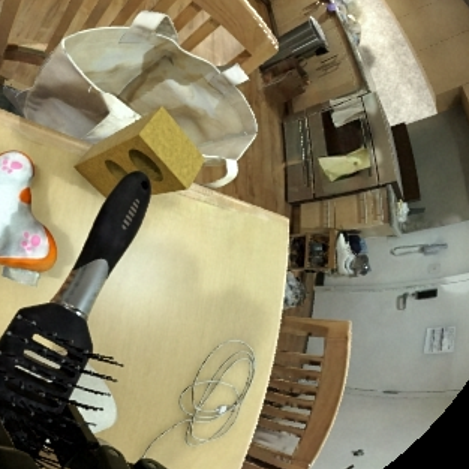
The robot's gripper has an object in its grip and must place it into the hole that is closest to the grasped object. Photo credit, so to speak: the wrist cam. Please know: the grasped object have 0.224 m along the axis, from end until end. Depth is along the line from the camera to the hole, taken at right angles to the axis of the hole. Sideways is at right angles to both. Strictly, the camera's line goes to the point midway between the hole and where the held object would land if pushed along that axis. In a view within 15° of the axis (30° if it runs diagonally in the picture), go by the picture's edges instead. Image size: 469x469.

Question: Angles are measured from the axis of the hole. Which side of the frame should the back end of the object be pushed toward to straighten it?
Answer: Left

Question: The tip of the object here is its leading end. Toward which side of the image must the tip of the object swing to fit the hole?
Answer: Right

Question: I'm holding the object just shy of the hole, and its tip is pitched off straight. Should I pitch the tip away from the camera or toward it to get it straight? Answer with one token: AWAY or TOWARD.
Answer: TOWARD

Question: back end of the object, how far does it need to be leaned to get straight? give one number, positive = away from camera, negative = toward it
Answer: +13°

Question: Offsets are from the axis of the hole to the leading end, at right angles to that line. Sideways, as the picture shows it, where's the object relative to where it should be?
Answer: Too far right

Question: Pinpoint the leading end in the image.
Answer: [144, 174]

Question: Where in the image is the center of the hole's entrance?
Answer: [145, 166]

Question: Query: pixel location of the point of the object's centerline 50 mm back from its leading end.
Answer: [116, 227]

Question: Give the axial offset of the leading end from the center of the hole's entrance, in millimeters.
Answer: 5.4 mm

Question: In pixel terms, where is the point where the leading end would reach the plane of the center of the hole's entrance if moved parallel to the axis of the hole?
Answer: [148, 169]
